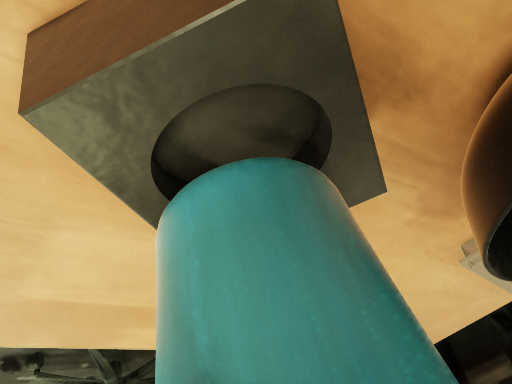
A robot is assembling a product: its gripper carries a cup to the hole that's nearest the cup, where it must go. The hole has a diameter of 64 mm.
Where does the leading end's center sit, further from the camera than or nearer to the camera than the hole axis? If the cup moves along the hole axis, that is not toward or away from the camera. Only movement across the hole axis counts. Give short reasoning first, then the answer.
Leading end at [246, 211], hole at [244, 159]
Gap along the axis ≈ 18.8 mm
Pushed straight in, it lands at [234, 170]
Its miss has a component of 7.2 px further from the camera
Scale that way ≈ 1.88 px/mm
Offset = 7.2 / 1.88 = 3.8 mm
=> further

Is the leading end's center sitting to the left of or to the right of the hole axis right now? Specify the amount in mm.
left, 4.5 mm
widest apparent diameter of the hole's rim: 186 px
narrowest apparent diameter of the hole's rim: 125 px
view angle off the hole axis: 48°
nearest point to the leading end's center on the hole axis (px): [257, 201]
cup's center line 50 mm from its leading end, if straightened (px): [289, 361]
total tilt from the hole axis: 0°
